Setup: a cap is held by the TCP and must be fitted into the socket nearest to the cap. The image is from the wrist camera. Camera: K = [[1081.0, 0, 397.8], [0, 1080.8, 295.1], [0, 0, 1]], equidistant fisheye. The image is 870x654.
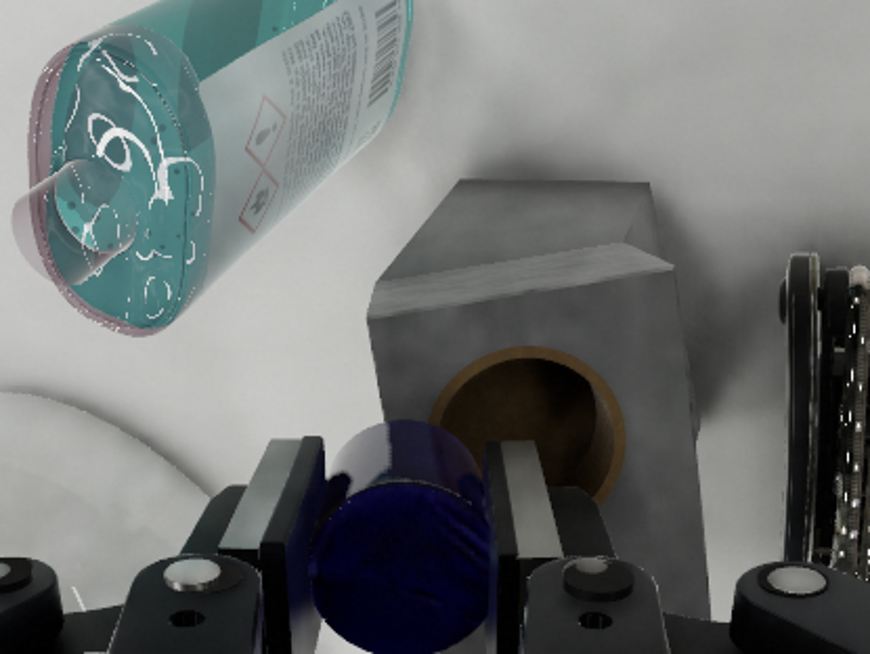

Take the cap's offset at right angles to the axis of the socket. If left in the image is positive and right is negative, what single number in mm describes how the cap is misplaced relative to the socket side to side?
+18.3 mm
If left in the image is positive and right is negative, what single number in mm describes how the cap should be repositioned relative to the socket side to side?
-18.3 mm
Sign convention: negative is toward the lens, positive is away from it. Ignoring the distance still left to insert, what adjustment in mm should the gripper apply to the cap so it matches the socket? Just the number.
-1.7
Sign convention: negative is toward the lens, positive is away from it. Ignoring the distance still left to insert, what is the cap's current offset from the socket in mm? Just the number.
1.7
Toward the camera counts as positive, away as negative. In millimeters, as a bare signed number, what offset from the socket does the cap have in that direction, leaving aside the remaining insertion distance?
-1.7
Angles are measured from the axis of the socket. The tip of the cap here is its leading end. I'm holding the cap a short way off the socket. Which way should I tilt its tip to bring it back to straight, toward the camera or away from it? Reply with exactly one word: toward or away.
away
